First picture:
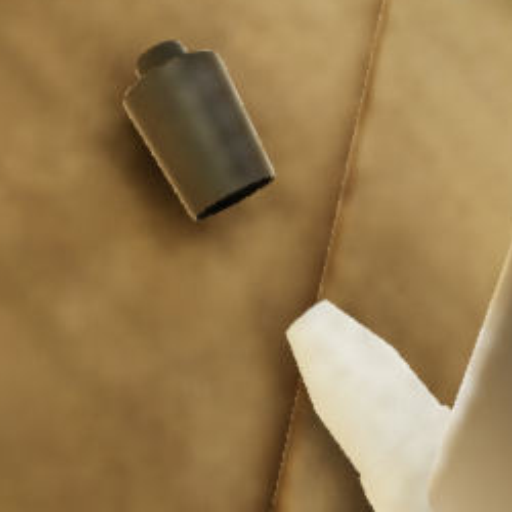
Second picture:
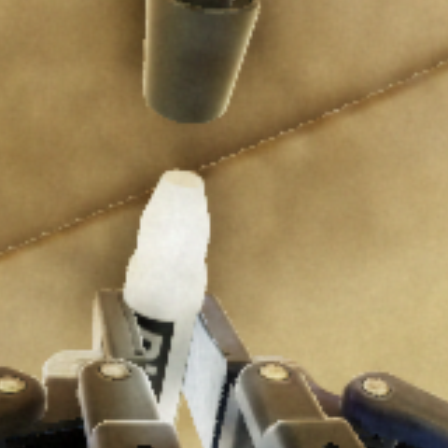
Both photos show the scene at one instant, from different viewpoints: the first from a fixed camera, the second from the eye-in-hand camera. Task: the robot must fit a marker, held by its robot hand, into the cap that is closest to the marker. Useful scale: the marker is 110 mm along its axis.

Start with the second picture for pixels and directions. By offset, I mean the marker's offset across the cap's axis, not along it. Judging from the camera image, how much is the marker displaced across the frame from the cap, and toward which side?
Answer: 2.5 mm toward the right
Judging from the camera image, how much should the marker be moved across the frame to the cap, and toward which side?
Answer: 2.5 mm toward the left
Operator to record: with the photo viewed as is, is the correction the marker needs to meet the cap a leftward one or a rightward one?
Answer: Leftward
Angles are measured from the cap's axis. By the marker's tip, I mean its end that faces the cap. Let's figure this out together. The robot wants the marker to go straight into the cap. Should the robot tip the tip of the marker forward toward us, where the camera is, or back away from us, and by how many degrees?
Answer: Forward toward us, 15 degrees.
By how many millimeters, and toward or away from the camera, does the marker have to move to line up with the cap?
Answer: 2.3 mm toward the camera.
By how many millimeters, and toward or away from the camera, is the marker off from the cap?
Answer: 2.3 mm away from the camera.
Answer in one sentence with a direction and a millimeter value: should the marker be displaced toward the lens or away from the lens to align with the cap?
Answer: It should be displaced 2.3 mm toward the lens.
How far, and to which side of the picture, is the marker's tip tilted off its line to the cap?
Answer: 3° to the left
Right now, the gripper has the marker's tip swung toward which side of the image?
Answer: Left
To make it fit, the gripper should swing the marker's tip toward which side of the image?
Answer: Right
